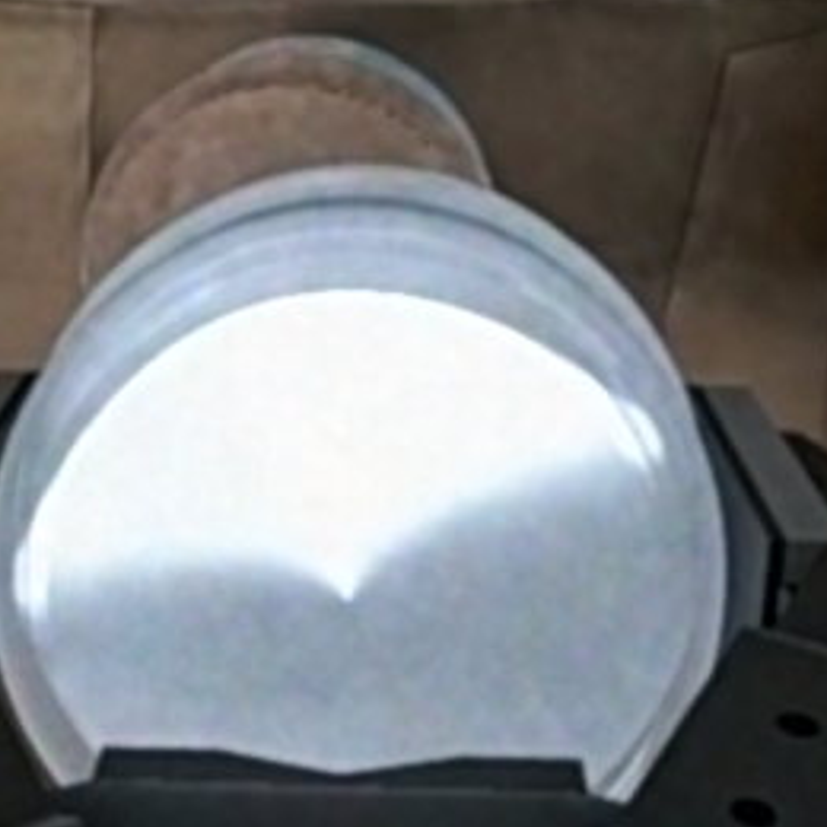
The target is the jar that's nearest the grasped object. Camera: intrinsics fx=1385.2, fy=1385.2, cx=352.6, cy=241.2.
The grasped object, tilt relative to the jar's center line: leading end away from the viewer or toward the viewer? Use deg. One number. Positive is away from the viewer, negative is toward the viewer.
+7

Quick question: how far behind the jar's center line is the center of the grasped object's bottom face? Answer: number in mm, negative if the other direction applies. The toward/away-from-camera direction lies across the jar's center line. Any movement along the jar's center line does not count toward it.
+4.7

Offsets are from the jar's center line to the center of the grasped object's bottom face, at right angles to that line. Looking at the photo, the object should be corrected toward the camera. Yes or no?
Yes
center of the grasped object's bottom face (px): [361, 481]
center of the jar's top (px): [286, 291]
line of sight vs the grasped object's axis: 15°

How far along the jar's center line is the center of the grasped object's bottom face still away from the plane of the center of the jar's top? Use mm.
Hard to tell from nearly end-on: roughly 42 to 64 mm. A look from the side would help.
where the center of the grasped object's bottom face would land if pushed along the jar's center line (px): [373, 339]
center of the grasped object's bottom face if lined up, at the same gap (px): [243, 417]
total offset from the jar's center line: 15.1 mm
